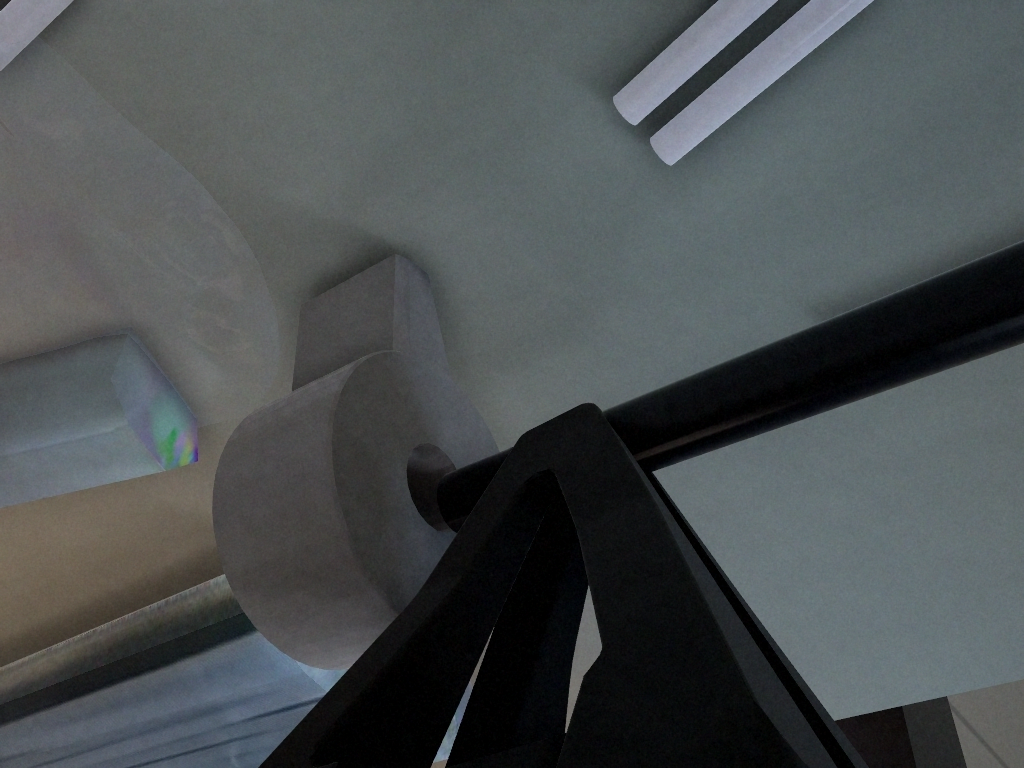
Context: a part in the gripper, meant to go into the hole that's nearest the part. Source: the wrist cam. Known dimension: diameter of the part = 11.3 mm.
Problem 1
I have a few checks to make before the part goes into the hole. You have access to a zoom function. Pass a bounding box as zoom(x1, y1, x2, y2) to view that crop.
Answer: zoom(310, 370, 570, 630)
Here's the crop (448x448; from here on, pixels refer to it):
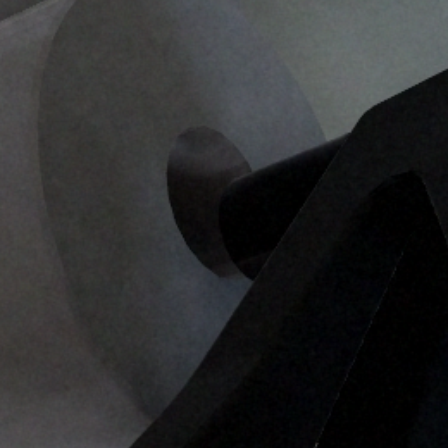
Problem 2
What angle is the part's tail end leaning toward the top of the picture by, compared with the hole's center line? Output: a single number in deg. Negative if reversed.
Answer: 1
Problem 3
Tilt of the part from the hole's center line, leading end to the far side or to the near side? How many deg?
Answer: 4° to the far side
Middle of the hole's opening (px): (218, 201)
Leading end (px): (257, 230)
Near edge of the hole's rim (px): (173, 216)
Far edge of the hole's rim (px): (259, 187)
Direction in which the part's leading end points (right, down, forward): [-0.78, 0.36, 0.51]
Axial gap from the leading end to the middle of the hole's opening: 3 mm
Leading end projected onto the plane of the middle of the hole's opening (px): (233, 239)
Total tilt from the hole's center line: 4°
